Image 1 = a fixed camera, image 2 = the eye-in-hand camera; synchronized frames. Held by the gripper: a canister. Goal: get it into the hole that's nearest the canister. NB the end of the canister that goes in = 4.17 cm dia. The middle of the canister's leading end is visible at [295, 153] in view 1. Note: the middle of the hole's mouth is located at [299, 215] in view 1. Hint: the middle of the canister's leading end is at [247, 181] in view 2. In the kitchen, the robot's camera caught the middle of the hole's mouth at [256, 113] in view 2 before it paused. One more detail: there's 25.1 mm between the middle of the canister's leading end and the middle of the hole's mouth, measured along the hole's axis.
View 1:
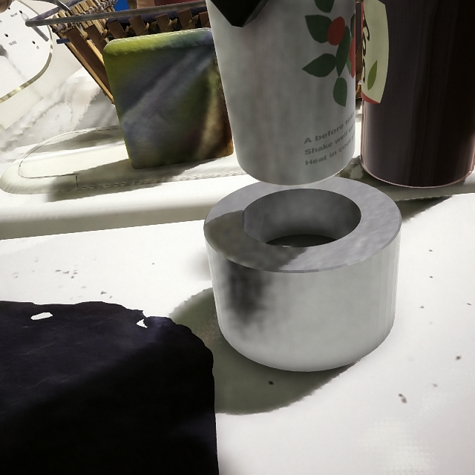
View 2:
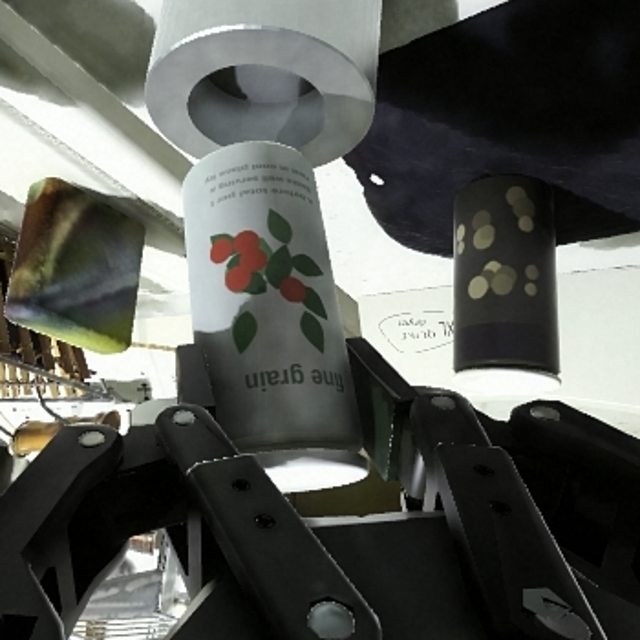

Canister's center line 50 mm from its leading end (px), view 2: [263, 328]

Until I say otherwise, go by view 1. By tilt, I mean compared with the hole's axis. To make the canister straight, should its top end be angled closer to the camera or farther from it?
It should be angled farther from the camera.
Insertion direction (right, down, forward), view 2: [0.15, -0.94, 0.32]

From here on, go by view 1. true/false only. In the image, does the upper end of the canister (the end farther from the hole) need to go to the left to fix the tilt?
false

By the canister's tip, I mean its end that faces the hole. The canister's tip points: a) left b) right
b
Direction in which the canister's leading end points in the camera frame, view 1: [0.15, 0.71, 0.68]
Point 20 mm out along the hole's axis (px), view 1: [297, 166]
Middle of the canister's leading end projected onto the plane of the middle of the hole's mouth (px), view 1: [298, 215]
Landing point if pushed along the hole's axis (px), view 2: [256, 114]
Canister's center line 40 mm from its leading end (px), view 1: [285, 43]
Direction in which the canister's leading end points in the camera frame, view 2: [-0.05, -0.91, 0.41]
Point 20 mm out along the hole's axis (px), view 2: [248, 166]
